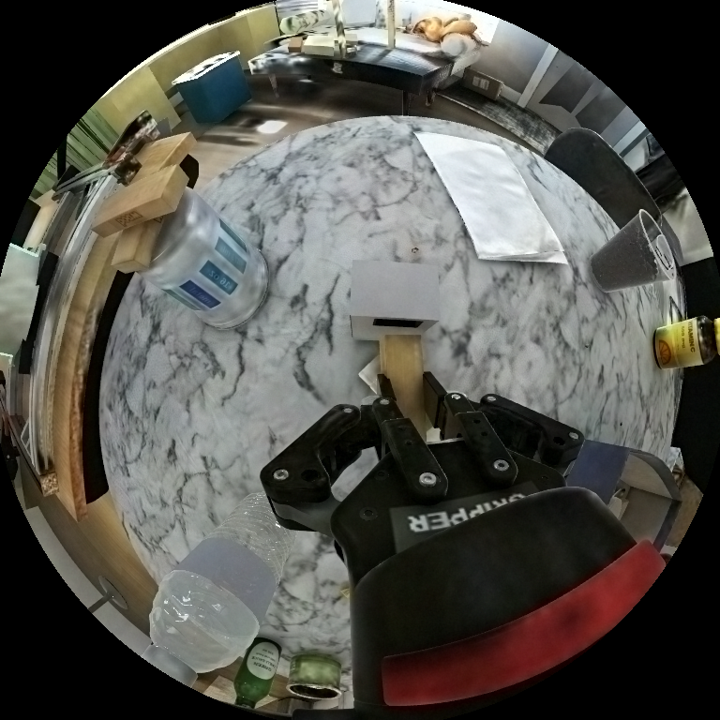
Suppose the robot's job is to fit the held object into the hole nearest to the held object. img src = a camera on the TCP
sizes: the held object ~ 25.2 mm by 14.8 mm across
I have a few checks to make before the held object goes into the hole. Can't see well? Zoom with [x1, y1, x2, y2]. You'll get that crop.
[320, 300, 450, 430]
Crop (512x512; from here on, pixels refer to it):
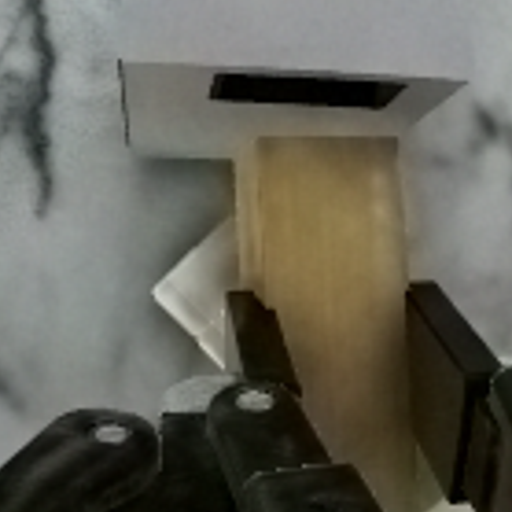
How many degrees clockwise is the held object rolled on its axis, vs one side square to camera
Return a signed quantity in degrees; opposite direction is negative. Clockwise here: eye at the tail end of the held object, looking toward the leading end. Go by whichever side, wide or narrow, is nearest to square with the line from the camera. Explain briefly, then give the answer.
Across its leading end, its midline runs from (243, 144) to (382, 144)
Square to the camera, that would run from (241, 149) to (388, 139)
So it's rolled about 21° clockwise
=> +21
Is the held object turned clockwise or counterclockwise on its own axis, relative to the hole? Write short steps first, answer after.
Across its leading end, its midline runs from (243, 144) to (382, 144)
Matched to the hole, that would run from (241, 147) to (386, 142)
So it's rolled about 10° clockwise
=> clockwise
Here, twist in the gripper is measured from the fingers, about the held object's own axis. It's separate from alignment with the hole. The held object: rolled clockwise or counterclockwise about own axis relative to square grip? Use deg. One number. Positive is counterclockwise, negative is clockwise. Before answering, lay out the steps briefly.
Across its leading end, its midline runs from (243, 144) to (382, 144)
Square in the fingers, that would run from (241, 146) to (386, 142)
So it's rolled about 10° clockwise
=> -10
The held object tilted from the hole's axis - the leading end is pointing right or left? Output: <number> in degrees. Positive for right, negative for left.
-5
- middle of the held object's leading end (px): (314, 144)
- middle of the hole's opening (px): (304, 91)
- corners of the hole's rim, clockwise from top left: (224, 74), (399, 84), (375, 107), (216, 99)
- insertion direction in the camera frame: [0.04, -1.00, 0.09]
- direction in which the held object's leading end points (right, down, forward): [-0.04, -0.99, 0.11]
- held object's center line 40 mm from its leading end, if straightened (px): (308, 381)
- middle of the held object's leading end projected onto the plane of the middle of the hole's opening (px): (315, 102)
